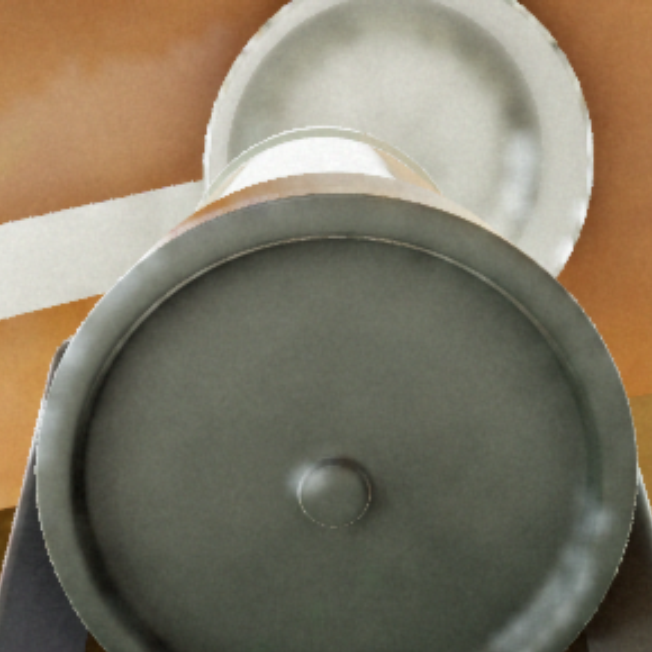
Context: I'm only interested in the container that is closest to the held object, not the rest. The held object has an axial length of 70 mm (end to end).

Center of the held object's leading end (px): [322, 268]
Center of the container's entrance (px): [397, 179]
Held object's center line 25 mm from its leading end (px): [324, 313]
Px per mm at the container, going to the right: 7.2
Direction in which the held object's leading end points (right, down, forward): [0.02, -0.34, 0.94]
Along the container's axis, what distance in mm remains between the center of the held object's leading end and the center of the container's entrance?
Hard to tell when looking along the axis: probably 12 to 27 mm. A look from the side would settle it.
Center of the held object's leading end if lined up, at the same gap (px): [414, 194]
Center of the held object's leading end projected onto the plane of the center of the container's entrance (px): [319, 243]
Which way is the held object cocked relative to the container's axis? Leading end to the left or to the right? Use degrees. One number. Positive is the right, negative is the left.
1
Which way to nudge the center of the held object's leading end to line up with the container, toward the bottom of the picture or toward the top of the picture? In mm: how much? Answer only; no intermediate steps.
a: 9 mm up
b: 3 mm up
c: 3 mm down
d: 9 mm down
a
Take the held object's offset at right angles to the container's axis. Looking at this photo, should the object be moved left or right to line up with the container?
It should be moved right.
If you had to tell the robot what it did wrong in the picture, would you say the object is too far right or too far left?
I'd say it's too far left.
